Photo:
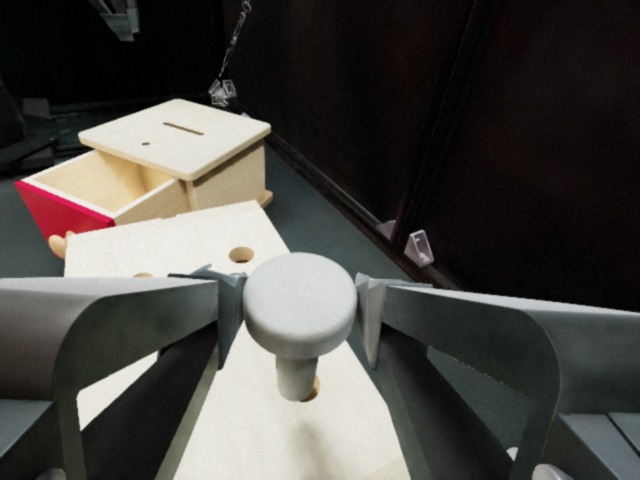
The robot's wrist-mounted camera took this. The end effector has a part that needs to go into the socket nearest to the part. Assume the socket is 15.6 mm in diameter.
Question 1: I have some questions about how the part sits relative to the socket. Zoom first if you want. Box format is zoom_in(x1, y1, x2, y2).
zoom_in(210, 270, 420, 480)
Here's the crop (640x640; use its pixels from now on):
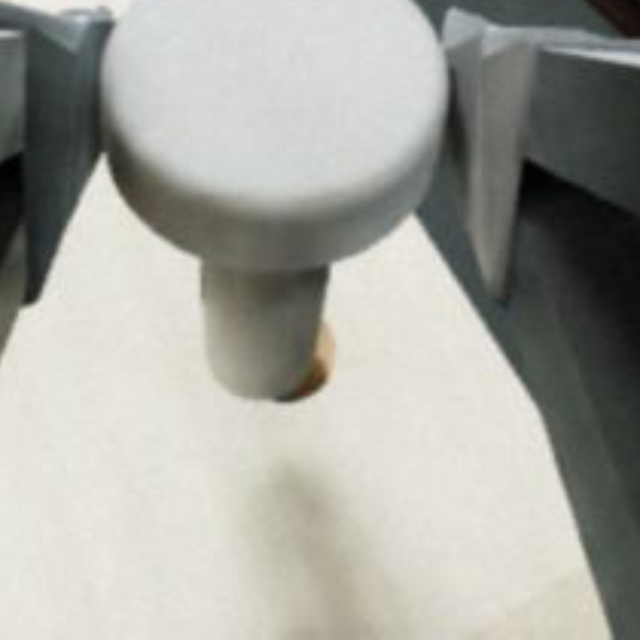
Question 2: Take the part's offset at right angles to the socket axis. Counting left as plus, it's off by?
3.4 mm
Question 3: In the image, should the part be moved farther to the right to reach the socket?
Yes
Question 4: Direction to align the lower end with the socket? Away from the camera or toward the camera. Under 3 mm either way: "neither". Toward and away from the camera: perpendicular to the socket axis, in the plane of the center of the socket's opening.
away
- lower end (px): [260, 346]
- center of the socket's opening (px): [284, 350]
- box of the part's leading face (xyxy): [204, 295, 316, 402]
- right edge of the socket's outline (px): [336, 355]
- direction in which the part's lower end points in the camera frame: [-0.08, 0.77, 0.63]
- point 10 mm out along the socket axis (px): [288, 316]
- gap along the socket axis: 21.0 mm
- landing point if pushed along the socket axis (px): [254, 419]
